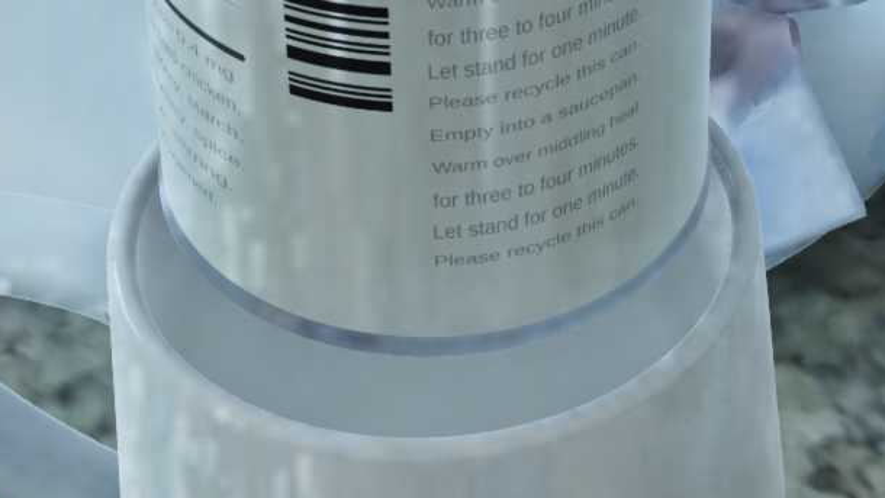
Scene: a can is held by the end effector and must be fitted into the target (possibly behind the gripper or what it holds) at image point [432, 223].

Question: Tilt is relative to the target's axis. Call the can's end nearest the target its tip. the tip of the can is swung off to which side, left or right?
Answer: left
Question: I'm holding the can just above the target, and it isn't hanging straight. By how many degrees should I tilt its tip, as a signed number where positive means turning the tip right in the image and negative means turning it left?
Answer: 2°
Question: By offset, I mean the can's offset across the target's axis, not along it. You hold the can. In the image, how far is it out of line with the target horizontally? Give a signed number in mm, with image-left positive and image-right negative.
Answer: -1 mm
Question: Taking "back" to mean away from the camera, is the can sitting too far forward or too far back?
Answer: too far back
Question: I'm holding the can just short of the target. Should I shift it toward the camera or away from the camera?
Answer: I should shift it toward the camera.
